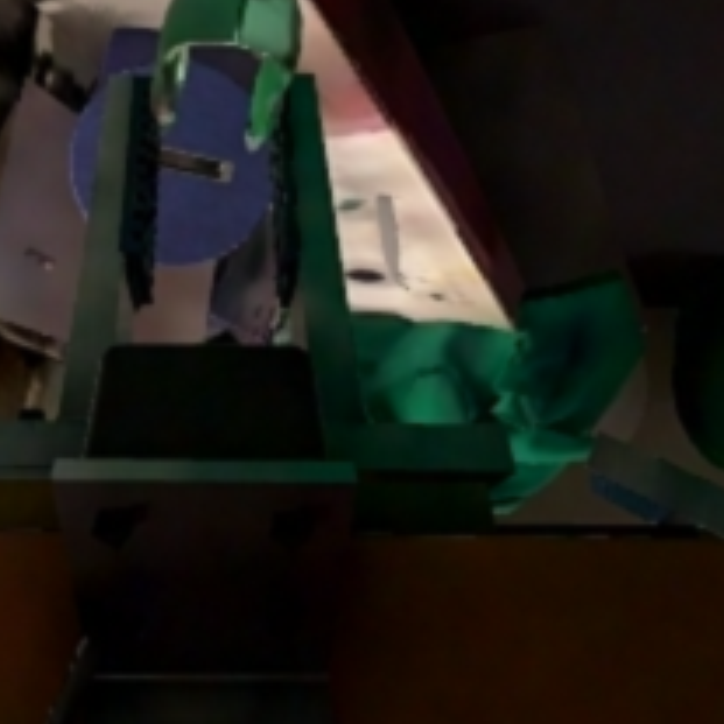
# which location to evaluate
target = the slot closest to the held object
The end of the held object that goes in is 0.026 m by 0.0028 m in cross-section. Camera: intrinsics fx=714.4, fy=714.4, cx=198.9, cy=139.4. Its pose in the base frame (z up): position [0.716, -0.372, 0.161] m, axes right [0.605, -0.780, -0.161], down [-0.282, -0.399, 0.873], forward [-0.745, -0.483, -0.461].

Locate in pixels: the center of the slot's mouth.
(176, 160)
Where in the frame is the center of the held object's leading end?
(205, 144)
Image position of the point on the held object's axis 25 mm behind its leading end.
(209, 129)
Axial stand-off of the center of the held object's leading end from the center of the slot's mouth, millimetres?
Can't tell exactly from nearly end-on: roughly 16 to 39 mm. A side view would settle it.
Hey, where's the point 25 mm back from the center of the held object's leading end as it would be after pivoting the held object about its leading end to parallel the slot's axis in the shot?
(219, 128)
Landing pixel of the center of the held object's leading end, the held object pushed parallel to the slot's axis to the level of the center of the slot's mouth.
(196, 155)
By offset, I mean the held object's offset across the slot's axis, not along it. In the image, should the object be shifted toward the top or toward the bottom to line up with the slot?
Toward the bottom
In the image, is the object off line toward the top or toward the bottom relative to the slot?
Toward the top
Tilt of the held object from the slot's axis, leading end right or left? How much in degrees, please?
6° right
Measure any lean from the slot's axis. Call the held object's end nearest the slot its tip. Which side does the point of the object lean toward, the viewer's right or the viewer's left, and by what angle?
The viewer's right, 6°
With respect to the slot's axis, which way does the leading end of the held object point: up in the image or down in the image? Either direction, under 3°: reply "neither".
neither
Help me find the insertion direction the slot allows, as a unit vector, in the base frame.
[-0.85, -0.44, -0.29]
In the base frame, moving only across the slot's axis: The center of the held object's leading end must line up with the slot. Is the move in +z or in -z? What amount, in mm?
3 mm +z
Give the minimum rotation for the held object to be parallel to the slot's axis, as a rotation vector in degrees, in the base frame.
[1, 3, -5]
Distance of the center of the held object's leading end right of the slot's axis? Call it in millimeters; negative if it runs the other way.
6
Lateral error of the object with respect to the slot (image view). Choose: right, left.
Right
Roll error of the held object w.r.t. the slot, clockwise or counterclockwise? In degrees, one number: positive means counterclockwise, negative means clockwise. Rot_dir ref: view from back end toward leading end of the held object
3
